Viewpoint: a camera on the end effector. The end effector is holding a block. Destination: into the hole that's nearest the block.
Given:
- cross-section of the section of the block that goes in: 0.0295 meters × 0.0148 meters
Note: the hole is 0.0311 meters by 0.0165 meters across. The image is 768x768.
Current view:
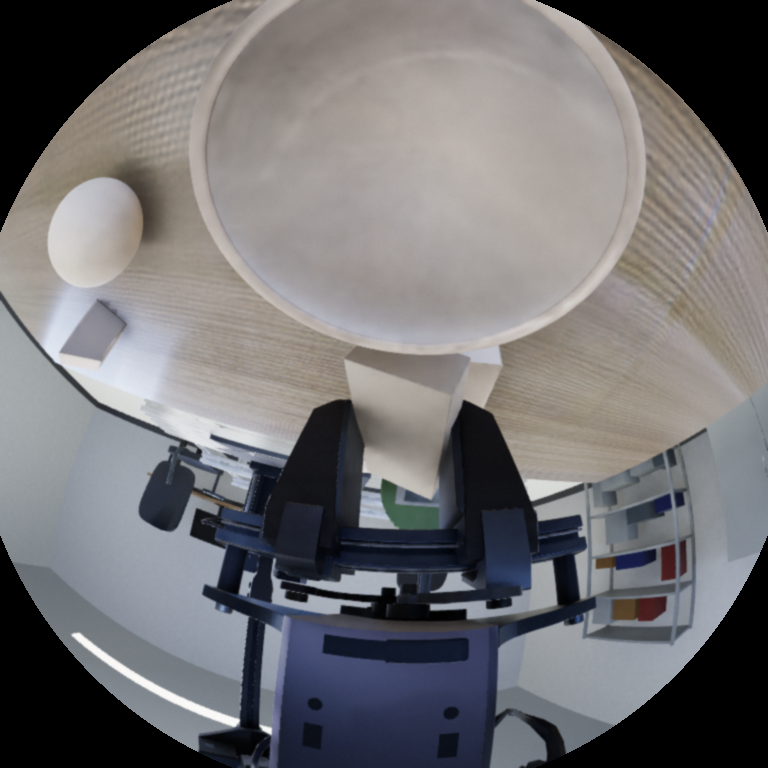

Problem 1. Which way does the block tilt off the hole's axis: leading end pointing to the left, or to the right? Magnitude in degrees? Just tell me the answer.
1.3 deg left
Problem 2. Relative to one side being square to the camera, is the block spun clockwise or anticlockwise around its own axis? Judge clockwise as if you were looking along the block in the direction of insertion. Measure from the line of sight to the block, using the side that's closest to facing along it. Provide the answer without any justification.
clockwise
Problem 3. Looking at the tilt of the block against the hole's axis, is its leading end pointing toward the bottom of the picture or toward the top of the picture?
down
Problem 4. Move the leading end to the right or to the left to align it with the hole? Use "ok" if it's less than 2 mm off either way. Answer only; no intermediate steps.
right
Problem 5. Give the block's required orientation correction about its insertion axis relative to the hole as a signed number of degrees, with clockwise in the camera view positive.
-21.3°
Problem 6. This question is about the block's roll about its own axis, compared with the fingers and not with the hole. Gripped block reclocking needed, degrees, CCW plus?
+25.9°
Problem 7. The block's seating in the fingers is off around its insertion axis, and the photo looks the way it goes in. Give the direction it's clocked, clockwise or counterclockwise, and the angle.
clockwise, 25.9°
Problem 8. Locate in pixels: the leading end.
(406, 471)
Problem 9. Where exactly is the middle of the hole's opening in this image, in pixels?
(433, 488)
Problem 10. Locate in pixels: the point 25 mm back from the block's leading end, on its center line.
(406, 437)
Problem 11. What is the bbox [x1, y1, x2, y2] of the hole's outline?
[402, 471, 462, 504]
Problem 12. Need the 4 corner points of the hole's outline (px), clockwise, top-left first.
(405, 471), (462, 475), (461, 504), (402, 500)
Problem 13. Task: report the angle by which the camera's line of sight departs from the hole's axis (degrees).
13.4
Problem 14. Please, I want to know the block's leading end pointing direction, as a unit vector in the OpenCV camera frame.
[0.06, 0.71, 0.70]
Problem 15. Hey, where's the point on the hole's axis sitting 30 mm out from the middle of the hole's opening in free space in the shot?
(438, 472)
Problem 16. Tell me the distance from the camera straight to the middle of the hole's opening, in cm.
15.4 cm
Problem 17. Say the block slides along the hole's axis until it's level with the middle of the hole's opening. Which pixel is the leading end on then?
(407, 489)
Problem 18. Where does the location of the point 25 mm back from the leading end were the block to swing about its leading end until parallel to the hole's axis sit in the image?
(405, 450)
